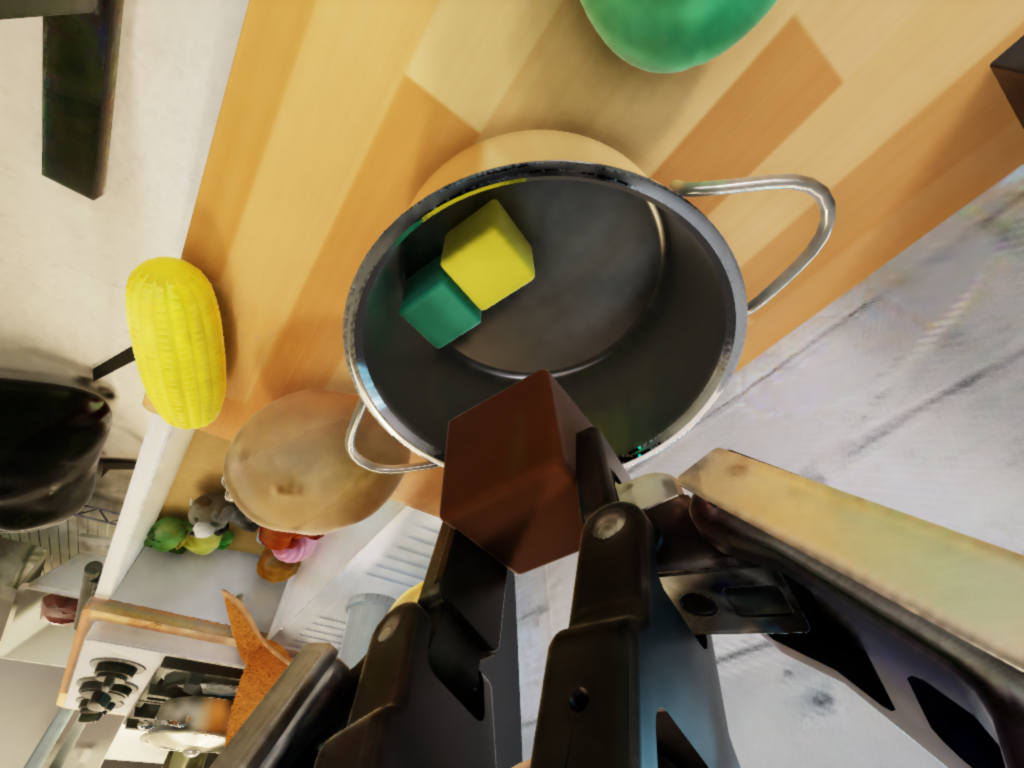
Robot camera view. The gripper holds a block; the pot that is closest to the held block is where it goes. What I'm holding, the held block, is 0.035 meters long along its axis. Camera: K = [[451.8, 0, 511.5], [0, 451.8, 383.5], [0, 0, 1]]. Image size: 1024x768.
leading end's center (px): (526, 428)
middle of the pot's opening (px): (543, 369)
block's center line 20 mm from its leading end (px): (531, 479)
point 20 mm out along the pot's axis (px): (547, 412)
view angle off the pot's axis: 40°
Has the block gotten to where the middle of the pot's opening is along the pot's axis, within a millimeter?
no
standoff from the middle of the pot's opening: 21.2 mm
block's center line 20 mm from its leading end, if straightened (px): (529, 482)
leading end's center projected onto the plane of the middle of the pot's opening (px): (524, 382)
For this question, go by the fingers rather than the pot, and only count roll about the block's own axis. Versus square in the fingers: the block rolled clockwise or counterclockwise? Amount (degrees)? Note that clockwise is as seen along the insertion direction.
2° counterclockwise
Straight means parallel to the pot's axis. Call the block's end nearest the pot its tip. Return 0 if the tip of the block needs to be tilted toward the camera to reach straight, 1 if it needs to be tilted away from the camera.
0
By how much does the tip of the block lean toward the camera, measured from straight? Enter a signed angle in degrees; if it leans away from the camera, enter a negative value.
-3°
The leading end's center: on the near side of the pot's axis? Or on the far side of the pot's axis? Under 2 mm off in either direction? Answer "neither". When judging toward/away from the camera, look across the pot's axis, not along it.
far side
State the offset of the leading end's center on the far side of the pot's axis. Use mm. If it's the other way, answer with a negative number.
4.9
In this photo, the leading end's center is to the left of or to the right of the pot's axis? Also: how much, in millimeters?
6.7 mm left
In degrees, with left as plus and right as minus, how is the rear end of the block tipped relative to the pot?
-2°
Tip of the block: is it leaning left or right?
Left.
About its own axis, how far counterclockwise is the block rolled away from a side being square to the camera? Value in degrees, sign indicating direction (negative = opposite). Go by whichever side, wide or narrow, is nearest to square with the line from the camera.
29
